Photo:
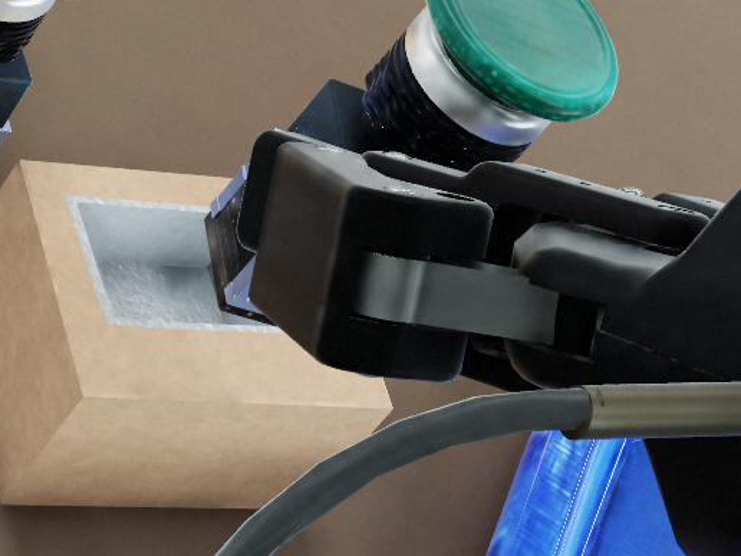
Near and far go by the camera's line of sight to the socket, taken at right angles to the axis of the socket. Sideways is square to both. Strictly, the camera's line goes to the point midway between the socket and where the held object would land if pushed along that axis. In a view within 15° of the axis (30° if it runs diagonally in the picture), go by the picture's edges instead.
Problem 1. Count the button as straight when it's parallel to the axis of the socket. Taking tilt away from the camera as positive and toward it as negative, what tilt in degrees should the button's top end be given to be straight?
-4.7°
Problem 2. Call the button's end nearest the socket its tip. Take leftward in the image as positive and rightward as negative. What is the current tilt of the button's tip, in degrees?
2.1°
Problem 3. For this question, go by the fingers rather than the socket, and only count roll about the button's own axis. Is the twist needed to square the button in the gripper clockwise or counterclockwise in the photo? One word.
counterclockwise
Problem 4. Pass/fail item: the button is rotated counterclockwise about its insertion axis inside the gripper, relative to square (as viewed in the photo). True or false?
False
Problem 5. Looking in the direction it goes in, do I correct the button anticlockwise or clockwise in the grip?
anticlockwise
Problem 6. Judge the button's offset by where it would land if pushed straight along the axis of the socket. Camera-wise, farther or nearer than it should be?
Nearer
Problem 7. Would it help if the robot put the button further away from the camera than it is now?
Yes
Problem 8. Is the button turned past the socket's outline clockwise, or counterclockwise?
clockwise
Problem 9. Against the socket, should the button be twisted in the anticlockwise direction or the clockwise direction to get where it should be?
anticlockwise
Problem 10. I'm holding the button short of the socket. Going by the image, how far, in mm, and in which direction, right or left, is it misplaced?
19 mm, right
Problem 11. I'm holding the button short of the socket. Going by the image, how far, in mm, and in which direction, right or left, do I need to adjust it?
19 mm, left
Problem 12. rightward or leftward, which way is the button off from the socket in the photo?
rightward
